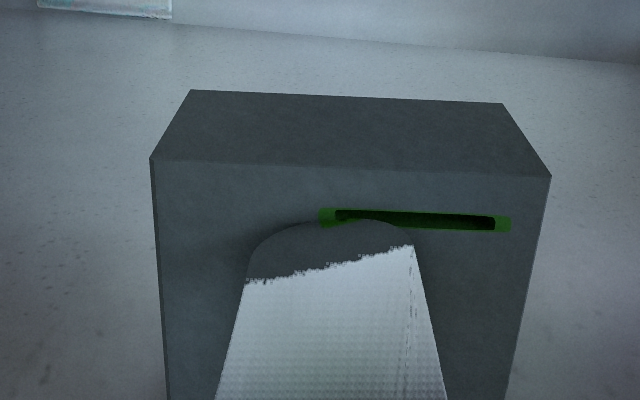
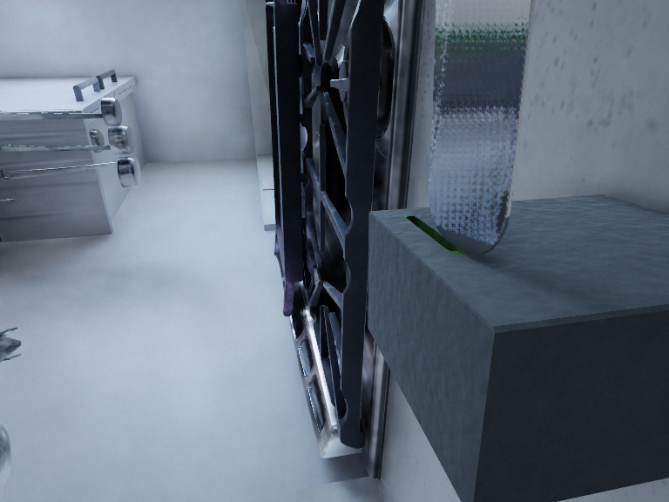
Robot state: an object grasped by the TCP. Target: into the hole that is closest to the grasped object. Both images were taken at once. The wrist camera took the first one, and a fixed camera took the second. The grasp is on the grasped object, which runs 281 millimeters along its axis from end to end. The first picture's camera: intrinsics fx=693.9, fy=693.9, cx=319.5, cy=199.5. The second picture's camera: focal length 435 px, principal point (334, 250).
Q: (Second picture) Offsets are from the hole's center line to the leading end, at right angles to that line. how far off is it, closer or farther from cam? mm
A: closer, 13.5 mm
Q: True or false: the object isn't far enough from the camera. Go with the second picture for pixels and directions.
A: True
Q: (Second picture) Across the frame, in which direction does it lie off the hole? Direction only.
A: right
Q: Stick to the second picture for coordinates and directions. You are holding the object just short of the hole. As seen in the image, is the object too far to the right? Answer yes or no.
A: Yes
